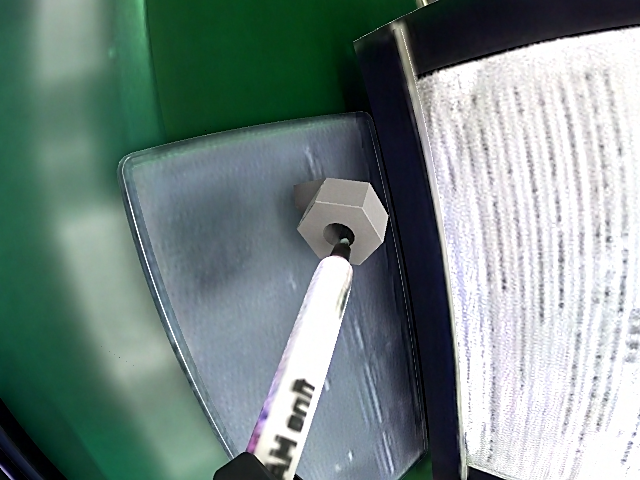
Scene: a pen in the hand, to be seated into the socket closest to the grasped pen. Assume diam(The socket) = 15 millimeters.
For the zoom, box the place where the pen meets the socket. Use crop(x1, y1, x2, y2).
crop(300, 210, 400, 310)
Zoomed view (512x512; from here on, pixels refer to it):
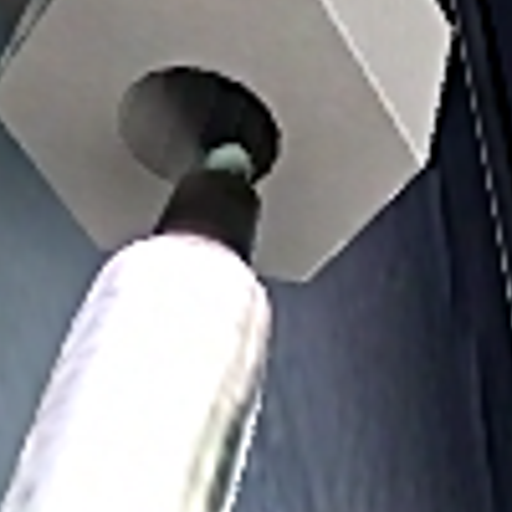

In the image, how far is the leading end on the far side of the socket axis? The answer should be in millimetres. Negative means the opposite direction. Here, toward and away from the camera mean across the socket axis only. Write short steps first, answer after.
Leading end at (233, 151), socket at (198, 131)
Gap along the axis ≈ 0.1 mm
Pushed straight in, it lands at (233, 150)
Its miss has a component of 5.9 px away from the camera
Scale that way ≈ 7.91 px/mm
Offset = 5.9 / 7.91 = 0.7 mm
Final answer: +0.7

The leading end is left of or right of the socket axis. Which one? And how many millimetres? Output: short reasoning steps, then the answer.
Leading end at (233, 151), socket at (198, 131)
Gap along the axis ≈ 0.1 mm
Pushed straight in, it lands at (233, 150)
Its miss has a component of 39.6 px right
Scale that way ≈ 11.02 px/mm
Offset = 39.6 / 11.02 = 3.6 mm
Final answer: Right, 3.6 mm

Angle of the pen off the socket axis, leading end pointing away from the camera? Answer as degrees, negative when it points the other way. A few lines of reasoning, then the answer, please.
Leading end at (233, 151)
30 mm back along its center line: (151, 404)
If it were straight, that would be at (149, 403)
The difference has a component of 0.4 px towards the camera
At about 7.56 px/mm, that's 0.4 / 7.56 = 0.1 mm
Its back end leans asin(0.1 / 30) = 0° that way
Final answer: 0
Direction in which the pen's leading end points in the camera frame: [0.27, -0.67, 0.70]
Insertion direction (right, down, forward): [0.27, -0.66, 0.70]
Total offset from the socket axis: 3.7 mm
